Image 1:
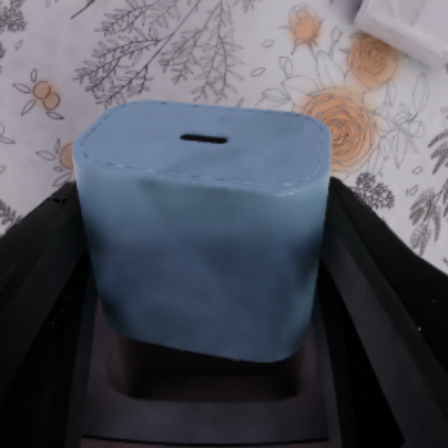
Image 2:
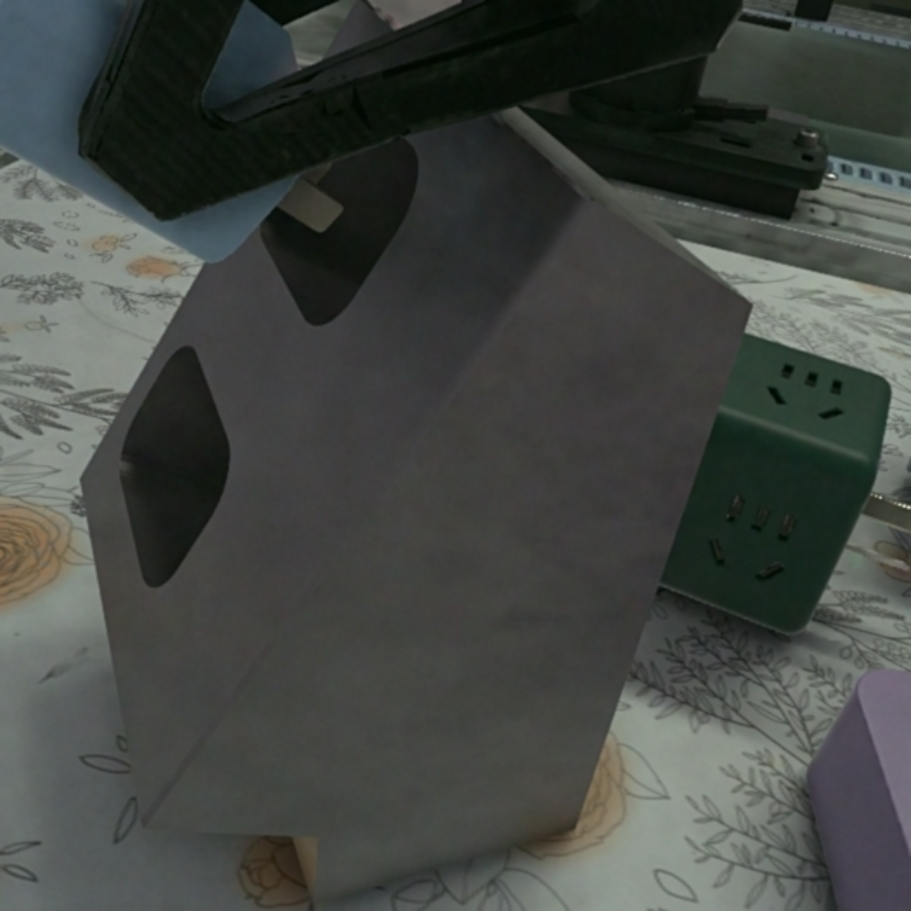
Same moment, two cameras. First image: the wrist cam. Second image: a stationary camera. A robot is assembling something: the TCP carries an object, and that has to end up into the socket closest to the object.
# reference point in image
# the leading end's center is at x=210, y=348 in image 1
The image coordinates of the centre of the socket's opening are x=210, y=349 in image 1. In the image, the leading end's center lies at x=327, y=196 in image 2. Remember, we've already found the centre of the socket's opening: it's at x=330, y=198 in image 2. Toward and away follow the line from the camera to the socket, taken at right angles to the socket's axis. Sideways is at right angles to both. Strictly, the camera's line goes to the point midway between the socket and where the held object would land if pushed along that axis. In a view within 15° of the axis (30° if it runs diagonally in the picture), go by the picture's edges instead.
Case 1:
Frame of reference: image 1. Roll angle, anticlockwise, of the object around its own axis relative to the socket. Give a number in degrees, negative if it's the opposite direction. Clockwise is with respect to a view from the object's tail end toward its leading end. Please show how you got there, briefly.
Across its leading end, its midline runs from x=180, y=342 to x=240, y=352
Matched to the socket, that would run from x=179, y=347 to x=241, y=347
So it's rolled about 13° clockwise
Answer: -13
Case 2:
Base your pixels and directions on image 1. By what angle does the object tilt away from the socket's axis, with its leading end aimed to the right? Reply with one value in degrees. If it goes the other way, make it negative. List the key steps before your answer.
Leading end at x=210, y=348
50 mm back along its center line: x=204, y=174
If it were straight, that would be at x=203, y=161
The difference has a component of 0.7 px to the right
At about 5.63 px/mm, that's 0.7 / 5.63 = 0.1 mm
Its tail end leans asin(0.1 / 50) = 0° that way
Answer: 0
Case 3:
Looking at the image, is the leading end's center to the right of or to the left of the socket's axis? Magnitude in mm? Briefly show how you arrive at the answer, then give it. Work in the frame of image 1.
Leading end at x=210, y=348, socket at x=210, y=349
Gap along the axis ≈ 0.6 mm
Pushed straight in, it lands at x=210, y=349
Its miss has a component of 0.5 px to the right
Scale that way ≈ 4.35 px/mm
Offset = 0.5 / 4.35 = 0.1 mm
Answer: right, 0.1 mm
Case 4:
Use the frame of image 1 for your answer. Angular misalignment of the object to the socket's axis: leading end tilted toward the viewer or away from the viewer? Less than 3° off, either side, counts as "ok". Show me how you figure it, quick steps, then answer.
Leading end at x=210, y=348
50 mm back along its center line: x=204, y=174
If it were straight, that would be at x=203, y=161
The difference has a component of 11.9 px toward the viewer
At about 2.46 px/mm, that's 11.9 / 2.46 = 4.8 mm
Its tail end leans asin(4.8 / 50) = 6° that way, so its leading end points away from the viewer
Answer: away
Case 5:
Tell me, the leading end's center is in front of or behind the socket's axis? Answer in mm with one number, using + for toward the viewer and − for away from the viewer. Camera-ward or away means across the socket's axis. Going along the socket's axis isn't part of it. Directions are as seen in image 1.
0.0
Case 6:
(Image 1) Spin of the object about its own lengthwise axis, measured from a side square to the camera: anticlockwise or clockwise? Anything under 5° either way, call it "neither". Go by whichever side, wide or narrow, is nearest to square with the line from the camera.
clockwise
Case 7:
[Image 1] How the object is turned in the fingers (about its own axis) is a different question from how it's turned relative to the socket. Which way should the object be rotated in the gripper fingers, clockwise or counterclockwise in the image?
Counterclockwise
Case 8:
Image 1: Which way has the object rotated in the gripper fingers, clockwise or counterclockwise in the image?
Clockwise
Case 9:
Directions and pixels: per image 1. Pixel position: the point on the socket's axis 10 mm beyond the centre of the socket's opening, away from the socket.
x=208, y=321
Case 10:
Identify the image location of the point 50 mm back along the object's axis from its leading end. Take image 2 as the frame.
x=40, y=4
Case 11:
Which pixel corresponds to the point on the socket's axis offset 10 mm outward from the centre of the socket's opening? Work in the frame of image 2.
x=279, y=171
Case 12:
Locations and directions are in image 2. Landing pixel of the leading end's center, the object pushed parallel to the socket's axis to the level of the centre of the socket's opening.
x=330, y=198
